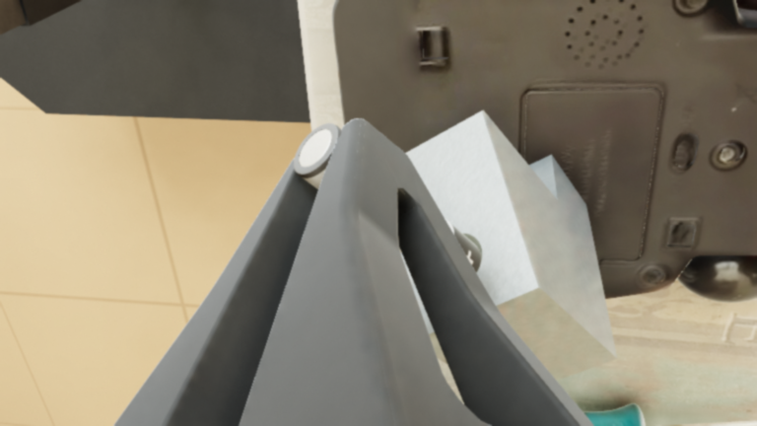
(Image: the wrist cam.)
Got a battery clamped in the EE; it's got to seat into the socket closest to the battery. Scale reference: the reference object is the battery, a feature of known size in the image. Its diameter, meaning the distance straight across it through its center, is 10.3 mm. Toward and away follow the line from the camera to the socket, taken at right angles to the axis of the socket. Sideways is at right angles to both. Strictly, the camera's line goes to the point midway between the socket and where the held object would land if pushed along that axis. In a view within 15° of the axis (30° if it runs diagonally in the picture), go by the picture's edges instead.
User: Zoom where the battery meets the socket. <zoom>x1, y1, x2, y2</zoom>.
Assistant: <zoom>400, 190, 560, 350</zoom>
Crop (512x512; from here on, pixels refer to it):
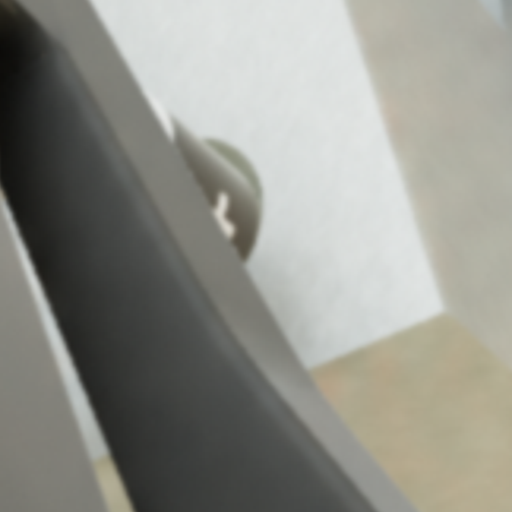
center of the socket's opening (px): [180, 220]
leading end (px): [205, 250]
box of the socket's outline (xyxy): [101, 137, 263, 306]
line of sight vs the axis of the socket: 37°
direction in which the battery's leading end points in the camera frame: [0.63, 0.50, 0.60]
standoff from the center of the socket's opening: 8 mm
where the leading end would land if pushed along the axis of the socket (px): [259, 293]
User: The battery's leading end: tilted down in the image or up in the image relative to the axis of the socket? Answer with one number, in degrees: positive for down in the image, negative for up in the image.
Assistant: 0
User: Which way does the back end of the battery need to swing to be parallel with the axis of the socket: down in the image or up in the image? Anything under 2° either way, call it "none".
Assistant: none
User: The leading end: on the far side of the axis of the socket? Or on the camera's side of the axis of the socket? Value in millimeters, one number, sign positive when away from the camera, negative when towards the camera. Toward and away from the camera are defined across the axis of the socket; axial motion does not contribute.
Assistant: -9
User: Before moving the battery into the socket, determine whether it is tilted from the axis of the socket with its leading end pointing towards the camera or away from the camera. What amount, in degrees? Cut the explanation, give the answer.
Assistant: 8° towards
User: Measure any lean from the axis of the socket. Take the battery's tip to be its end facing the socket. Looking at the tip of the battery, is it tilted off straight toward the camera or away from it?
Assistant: Toward
